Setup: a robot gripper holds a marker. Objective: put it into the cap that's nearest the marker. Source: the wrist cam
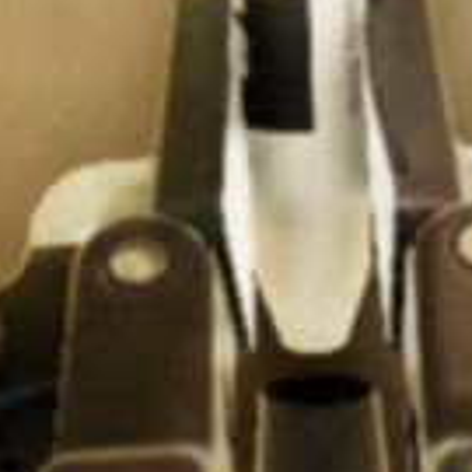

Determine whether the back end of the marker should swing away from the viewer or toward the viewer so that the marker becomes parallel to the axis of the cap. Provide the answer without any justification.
Away

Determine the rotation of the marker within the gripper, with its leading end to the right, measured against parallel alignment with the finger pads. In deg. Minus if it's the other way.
-1

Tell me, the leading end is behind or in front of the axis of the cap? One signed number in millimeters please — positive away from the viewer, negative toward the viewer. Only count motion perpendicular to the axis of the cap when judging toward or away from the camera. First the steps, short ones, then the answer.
Leading end at [314, 338], cap at [318, 391]
Gap along the axis ≈ 7.6 mm
Pushed straight in, it lands at [316, 399]
Its miss has a component of 7.9 px toward the viewer
Scale that way ≈ 2.18 px/mm
Offset = 7.9 / 2.18 = 3.6 mm
Answer: -3.6
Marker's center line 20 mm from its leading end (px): [308, 183]
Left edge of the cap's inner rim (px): [261, 393]
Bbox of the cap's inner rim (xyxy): [262, 377, 374, 407]
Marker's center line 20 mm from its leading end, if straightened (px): [307, 177]
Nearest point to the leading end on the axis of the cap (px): [316, 332]
